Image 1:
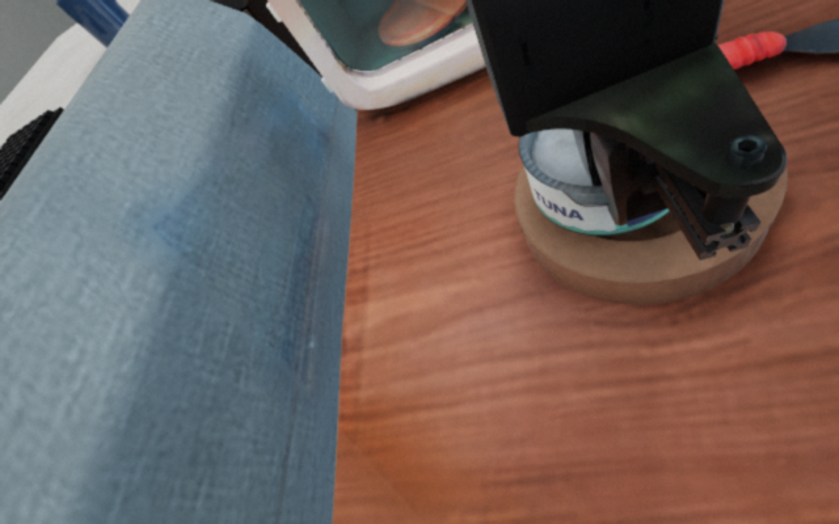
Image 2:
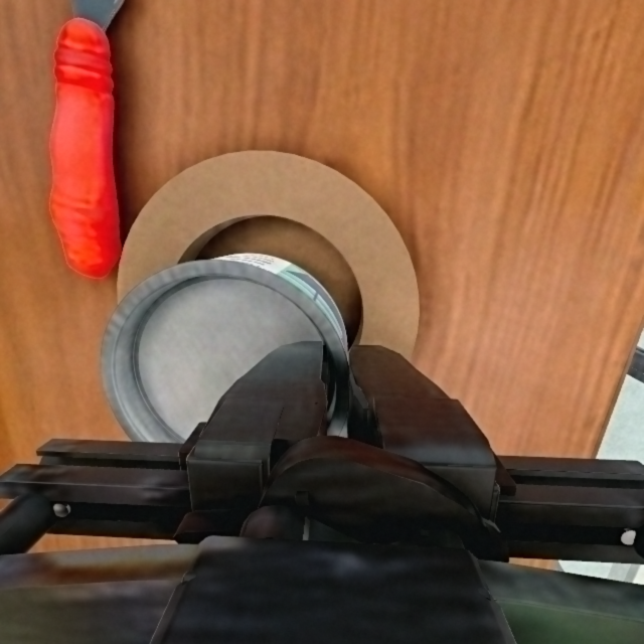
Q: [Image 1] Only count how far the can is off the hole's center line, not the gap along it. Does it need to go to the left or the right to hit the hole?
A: right
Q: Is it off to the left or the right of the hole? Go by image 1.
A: left
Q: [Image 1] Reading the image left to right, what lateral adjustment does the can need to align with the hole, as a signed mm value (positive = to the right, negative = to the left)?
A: +11 mm
